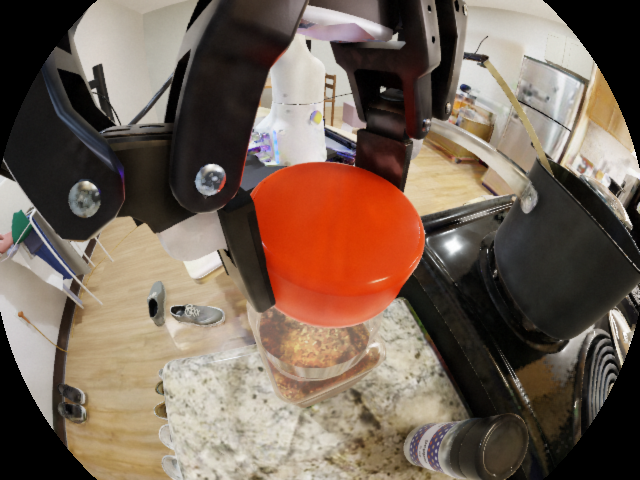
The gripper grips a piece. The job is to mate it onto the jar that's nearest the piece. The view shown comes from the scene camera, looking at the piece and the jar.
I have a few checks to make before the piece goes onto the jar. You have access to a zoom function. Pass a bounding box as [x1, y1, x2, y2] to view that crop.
[180, 110, 500, 430]
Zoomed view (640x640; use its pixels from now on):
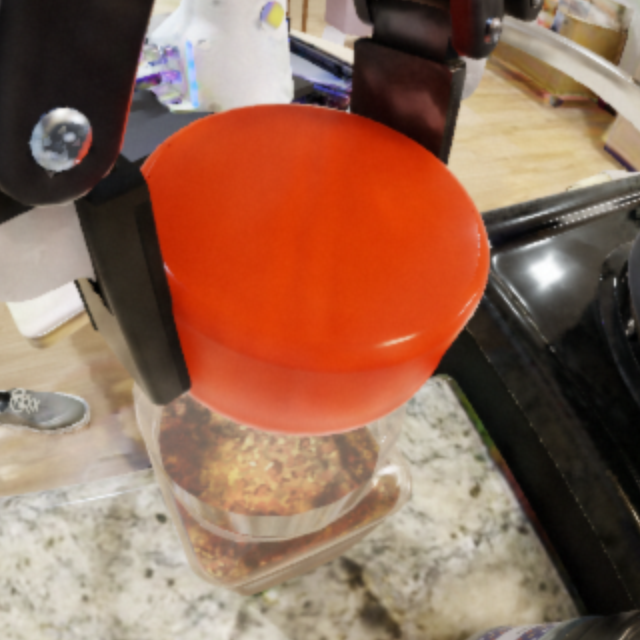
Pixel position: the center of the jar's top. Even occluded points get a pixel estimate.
(270, 379)
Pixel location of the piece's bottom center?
(297, 285)
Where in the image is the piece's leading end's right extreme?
(444, 302)
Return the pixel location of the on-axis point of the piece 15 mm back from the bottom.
(312, 226)
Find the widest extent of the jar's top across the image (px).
274
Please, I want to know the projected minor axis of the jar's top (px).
239
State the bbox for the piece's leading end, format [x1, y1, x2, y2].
[138, 184, 444, 437]
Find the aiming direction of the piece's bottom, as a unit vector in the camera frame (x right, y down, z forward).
[-0.12, 0.66, 0.75]
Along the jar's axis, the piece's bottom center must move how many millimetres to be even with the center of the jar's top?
11.3 mm
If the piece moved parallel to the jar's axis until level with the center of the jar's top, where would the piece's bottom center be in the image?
(294, 321)
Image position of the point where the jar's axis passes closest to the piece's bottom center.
(271, 346)
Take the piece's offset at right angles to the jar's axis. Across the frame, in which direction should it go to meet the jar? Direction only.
left
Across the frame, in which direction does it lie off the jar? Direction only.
right
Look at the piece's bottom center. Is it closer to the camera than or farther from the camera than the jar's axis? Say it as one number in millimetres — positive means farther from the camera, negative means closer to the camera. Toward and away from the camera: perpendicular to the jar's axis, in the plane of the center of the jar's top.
13.5
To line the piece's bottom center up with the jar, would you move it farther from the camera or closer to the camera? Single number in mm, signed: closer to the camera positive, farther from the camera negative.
13.5
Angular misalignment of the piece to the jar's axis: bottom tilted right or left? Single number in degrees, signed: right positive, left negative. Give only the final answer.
-5
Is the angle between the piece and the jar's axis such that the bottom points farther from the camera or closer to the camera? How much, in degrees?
3° farther
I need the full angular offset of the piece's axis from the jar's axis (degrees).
6
